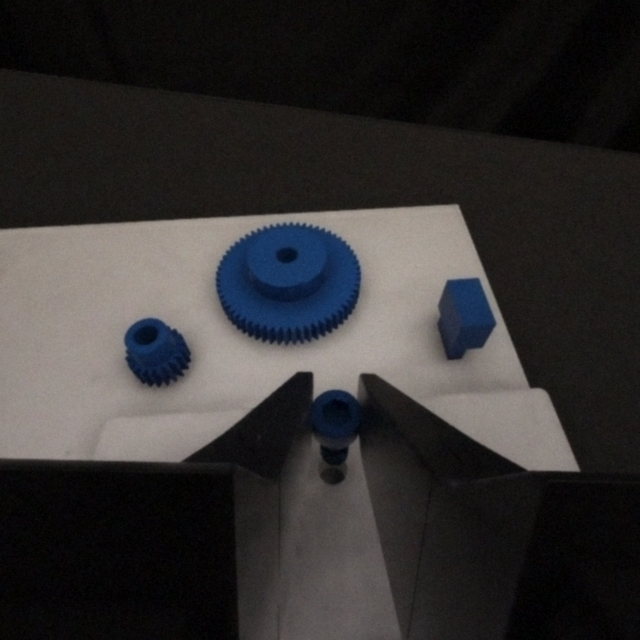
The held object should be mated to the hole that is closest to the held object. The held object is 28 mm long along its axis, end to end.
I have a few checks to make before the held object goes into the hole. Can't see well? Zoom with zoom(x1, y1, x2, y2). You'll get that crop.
zoom(260, 400, 360, 500)
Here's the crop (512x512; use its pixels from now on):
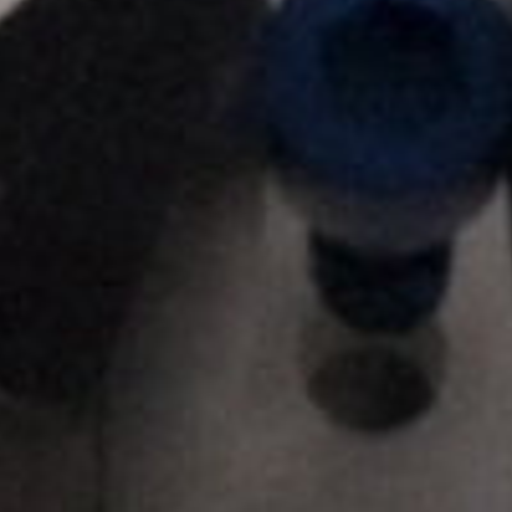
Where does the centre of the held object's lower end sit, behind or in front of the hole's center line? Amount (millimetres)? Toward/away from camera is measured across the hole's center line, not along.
Behind, 2.8 mm
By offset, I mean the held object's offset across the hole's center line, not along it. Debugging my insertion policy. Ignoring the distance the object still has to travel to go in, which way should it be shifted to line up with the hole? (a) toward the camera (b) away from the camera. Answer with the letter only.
a
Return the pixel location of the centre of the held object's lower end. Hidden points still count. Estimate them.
(380, 265)
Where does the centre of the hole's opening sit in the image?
(371, 354)
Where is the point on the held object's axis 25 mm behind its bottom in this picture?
(388, 91)
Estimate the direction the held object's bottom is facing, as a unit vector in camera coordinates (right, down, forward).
[0.01, 0.59, 0.81]
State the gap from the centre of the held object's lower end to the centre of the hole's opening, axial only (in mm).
8.2 mm
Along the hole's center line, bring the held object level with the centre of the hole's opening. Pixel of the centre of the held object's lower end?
(378, 308)
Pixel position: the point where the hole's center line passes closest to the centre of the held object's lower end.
(373, 313)
